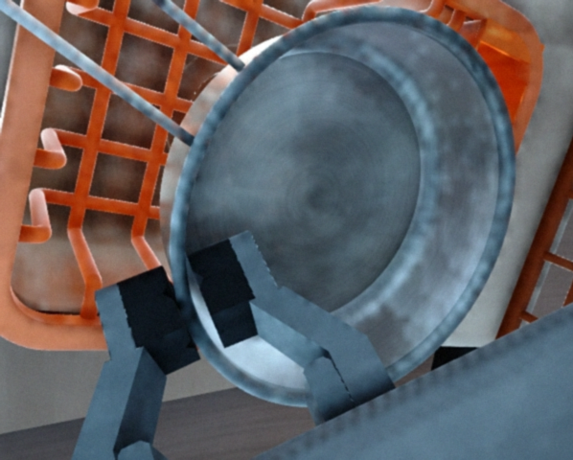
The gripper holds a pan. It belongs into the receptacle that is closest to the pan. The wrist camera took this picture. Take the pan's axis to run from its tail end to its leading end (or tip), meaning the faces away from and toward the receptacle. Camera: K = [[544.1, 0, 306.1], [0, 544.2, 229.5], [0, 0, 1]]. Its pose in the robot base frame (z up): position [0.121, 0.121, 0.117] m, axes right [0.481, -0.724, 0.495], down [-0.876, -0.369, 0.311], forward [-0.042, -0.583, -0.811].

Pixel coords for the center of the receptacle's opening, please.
(325, 158)
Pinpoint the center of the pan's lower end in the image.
(312, 196)
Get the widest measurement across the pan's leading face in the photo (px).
307 px
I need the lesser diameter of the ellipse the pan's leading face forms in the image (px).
256 px
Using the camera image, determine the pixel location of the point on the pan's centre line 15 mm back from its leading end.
(341, 210)
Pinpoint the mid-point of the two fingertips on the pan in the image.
(178, 267)
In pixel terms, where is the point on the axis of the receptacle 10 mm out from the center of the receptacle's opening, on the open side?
(345, 166)
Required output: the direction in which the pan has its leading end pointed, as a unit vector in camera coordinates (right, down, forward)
[-0.49, -0.30, 0.82]
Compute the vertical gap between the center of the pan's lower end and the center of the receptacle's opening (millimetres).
3.0 mm
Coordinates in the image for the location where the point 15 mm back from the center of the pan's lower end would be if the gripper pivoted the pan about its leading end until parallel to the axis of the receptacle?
(341, 211)
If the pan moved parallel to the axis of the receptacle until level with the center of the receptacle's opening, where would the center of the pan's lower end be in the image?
(307, 193)
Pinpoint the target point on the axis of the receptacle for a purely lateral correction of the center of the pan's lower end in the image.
(331, 161)
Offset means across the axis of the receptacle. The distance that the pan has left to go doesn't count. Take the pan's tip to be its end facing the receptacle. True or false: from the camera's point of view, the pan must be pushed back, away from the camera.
True
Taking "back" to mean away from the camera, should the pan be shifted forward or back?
back
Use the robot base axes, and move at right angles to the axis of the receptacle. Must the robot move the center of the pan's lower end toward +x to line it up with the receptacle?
Yes
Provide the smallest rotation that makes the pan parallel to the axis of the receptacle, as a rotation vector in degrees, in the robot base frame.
[1, -1, 0]
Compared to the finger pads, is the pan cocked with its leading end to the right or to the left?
Left
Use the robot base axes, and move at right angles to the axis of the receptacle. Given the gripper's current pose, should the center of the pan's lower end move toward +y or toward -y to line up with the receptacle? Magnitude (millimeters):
+y, 0.2 mm
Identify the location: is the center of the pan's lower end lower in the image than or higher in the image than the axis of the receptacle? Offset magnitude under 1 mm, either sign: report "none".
Lower
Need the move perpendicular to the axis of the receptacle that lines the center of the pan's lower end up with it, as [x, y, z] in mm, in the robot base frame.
[11.4, 0.2, 0.0]
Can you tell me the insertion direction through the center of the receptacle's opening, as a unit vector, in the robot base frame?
[0.00, 0.00, -1.00]
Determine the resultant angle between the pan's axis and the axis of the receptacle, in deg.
1°
